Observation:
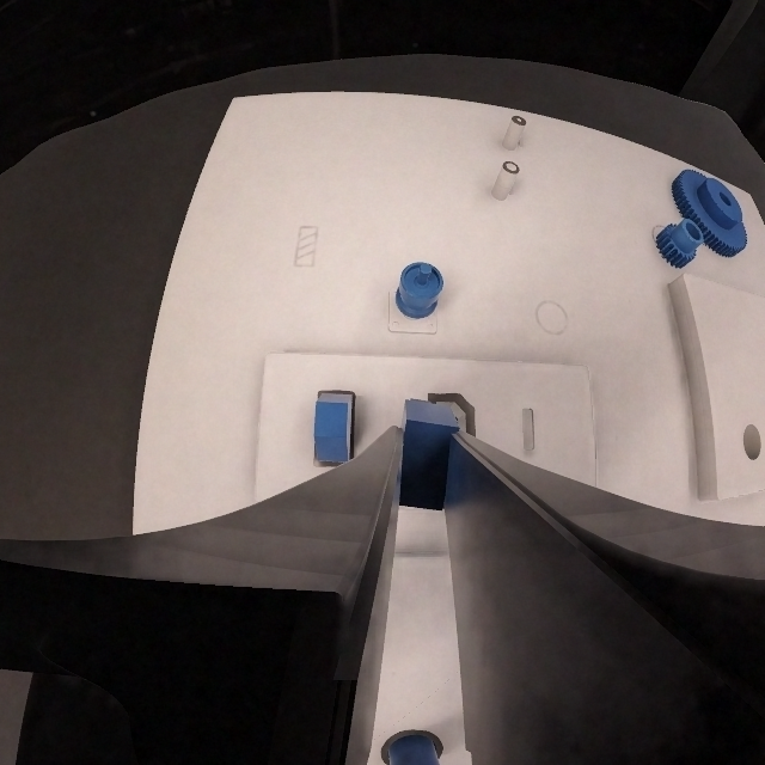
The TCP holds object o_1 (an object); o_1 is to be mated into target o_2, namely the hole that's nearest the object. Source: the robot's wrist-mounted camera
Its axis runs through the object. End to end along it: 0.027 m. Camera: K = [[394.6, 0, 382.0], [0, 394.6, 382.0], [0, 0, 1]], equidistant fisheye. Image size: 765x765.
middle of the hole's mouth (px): (451, 429)
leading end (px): (419, 428)
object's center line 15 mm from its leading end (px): (422, 448)
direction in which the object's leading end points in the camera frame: [0.04, -0.22, 0.97]
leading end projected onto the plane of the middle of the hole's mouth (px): (413, 433)

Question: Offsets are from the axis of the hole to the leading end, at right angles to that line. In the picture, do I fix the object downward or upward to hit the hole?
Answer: Fix it upward in the picture.

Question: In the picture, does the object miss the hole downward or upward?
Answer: It misses downward in the picture.

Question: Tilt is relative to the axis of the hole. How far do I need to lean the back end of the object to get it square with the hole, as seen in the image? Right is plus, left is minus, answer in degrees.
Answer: 5°

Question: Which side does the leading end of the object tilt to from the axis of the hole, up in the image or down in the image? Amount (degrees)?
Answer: 28° up

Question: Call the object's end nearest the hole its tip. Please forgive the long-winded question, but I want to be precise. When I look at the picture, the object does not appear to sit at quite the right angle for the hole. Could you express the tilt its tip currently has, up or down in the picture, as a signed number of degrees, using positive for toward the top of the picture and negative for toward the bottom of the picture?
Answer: +28°
